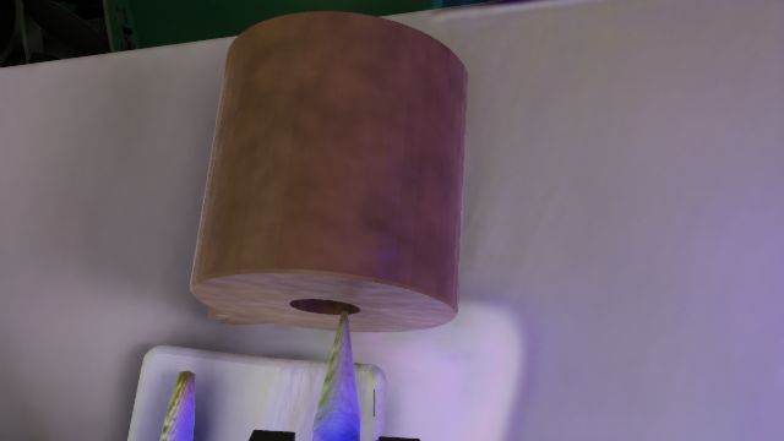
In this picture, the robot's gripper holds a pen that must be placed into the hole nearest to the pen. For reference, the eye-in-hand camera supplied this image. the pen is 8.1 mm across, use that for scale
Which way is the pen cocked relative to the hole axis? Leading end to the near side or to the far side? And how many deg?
far side, 16°
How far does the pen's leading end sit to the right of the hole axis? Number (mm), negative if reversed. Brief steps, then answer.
Leading end at [344, 312], hole at [324, 307]
Gap along the axis ≈ 0.9 mm
Pushed straight in, it lands at [345, 307]
Its miss has a component of 20.2 px right
Scale that way ≈ 5.4 px/mm
Offset = 20.2 / 5.4 = 3.7 mm
Final answer: 3.7
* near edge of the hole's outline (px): [325, 299]
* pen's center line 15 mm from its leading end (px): [339, 390]
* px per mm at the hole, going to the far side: 1.1
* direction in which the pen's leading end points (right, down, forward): [0.03, -0.83, 0.56]
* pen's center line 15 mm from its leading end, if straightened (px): [336, 395]
